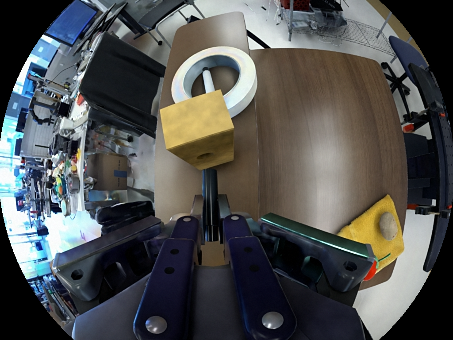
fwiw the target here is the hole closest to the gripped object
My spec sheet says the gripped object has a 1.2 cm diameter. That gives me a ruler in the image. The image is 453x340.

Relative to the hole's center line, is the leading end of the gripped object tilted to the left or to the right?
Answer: Right
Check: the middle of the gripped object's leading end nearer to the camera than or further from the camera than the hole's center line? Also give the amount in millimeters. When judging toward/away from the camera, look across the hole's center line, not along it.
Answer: Can't tell exactly from this view: somewhere between 5.0 mm nearer and 9.0 mm further. I'd look again from closer, or from another side.
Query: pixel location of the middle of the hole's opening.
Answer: (205, 156)
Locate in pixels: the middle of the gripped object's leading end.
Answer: (209, 170)
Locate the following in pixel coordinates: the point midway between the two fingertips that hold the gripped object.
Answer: (211, 206)
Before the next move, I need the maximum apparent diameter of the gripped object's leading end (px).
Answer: 15
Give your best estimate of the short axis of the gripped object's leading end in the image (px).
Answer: 5
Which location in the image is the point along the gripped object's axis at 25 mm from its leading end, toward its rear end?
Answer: (210, 202)
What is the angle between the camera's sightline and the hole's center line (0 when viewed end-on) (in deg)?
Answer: 75
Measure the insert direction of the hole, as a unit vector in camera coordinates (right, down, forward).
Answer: [-0.28, -0.95, 0.13]
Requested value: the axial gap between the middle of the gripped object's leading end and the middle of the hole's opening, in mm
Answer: 13.2
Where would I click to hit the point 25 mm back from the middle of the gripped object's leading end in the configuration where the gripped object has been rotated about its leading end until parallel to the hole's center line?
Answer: (218, 201)
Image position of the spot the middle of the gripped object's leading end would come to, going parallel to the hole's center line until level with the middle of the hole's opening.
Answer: (205, 155)
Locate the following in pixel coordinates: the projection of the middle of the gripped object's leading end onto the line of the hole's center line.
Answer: (209, 171)
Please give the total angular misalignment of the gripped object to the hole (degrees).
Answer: 17
